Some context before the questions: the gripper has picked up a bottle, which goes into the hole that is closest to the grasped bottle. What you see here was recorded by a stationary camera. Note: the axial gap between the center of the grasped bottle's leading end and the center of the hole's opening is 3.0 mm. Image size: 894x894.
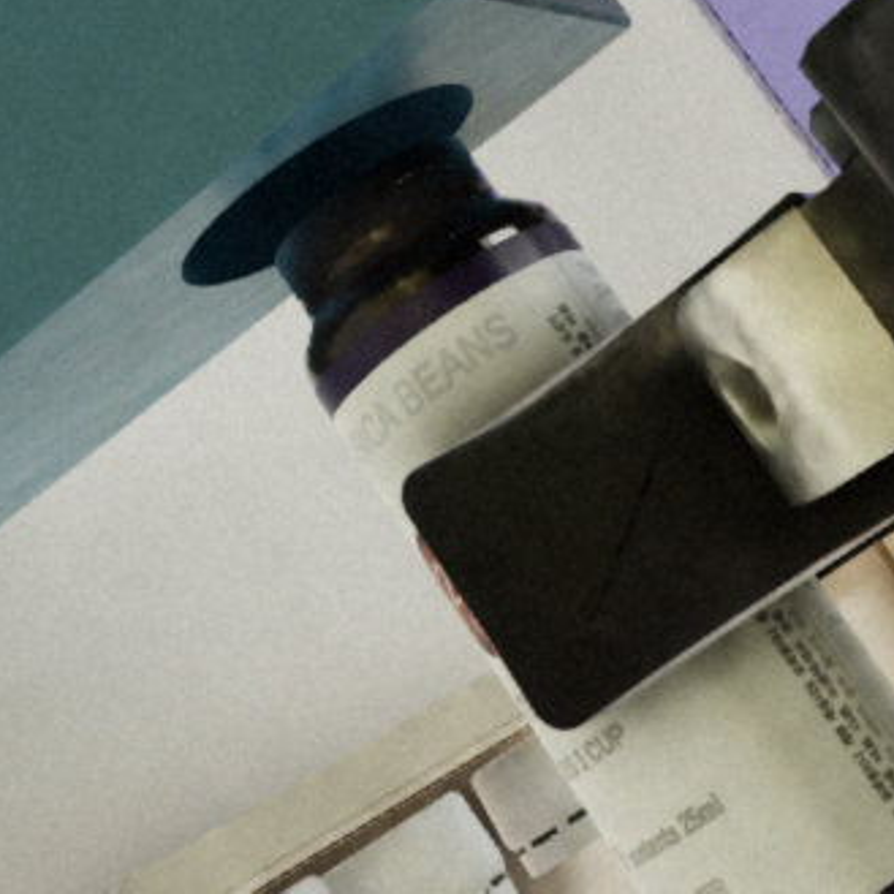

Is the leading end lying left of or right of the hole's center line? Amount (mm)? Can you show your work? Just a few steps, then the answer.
Leading end at [368, 204], hole at [329, 187]
Gap along the axis ≈ 3.0 mm
Pushed straight in, it lands at [349, 174]
Its miss has a component of 23.9 px right
Scale that way ≈ 12.25 px/mm
Offset = 23.9 / 12.25 = 2.0 mm
Answer: Right, 2.0 mm
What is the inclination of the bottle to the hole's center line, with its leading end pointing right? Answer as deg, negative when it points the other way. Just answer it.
-1
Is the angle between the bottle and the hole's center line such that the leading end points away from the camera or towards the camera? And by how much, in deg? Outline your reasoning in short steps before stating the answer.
If it were straight, the bottle would be seen about 76° from end-on
It's seen about 75° from end-on
Its back end leans 76 - 75 = 1° towards the camera, so its leading end points away from the camera
Answer: Away, 1°
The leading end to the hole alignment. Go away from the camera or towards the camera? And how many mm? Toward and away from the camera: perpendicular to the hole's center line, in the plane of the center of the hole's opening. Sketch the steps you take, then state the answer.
Leading end at [368, 204], hole at [329, 187]
Gap along the axis ≈ 3.0 mm
Pushed straight in, it lands at [349, 174]
Its miss has a component of 0.3 px towards the camera
Scale that way ≈ 3.12 px/mm
Offset = 0.3 / 3.12 = 0.1 mm
Answer: Away, 0.1 mm
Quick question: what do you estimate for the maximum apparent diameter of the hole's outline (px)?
344 px
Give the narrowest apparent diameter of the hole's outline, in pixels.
88 px
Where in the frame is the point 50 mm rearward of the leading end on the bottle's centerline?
[733, 739]
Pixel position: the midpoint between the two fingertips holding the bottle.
[551, 575]
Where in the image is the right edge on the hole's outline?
[473, 93]
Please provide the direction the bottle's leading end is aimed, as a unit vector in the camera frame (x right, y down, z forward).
[-0.54, -0.79, 0.29]
